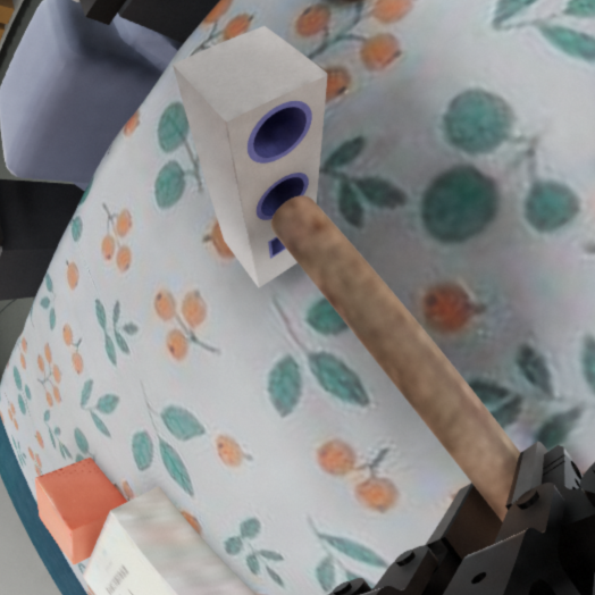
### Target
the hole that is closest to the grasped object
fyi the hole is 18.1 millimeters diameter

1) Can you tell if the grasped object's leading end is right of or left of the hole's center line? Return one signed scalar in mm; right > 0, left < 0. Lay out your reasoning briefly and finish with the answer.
Leading end at (286, 207), hole at (282, 197)
Gap along the axis ≈ 4.9 mm
Pushed straight in, it lands at (277, 198)
Its miss has a component of 4.6 px left
Scale that way ≈ 2.89 px/mm
Offset = 4.6 / 2.89 = 1.6 mm
=> -1.6

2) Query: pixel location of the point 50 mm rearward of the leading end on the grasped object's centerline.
(381, 322)

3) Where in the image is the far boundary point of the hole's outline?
(290, 205)

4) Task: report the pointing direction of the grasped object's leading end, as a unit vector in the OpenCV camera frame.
[-0.59, -0.75, 0.29]

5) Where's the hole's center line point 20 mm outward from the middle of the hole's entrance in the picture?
(317, 237)
